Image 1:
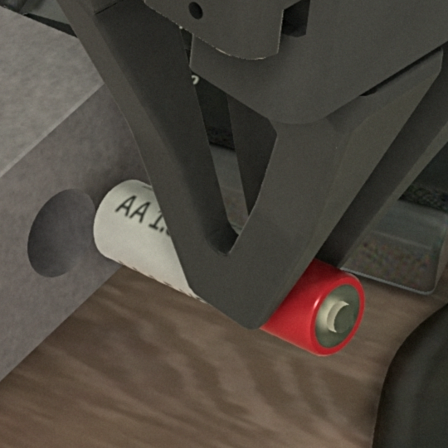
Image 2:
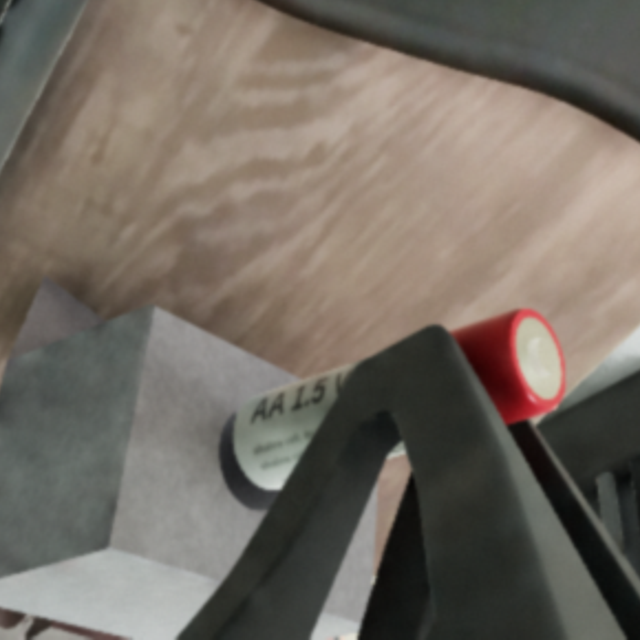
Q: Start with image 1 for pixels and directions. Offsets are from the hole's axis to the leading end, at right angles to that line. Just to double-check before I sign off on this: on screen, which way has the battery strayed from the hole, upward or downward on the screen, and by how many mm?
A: Upward, 6.6 mm
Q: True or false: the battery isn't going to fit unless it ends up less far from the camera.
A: True
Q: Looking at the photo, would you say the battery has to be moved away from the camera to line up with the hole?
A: No
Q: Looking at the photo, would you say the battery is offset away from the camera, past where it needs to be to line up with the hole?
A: Yes
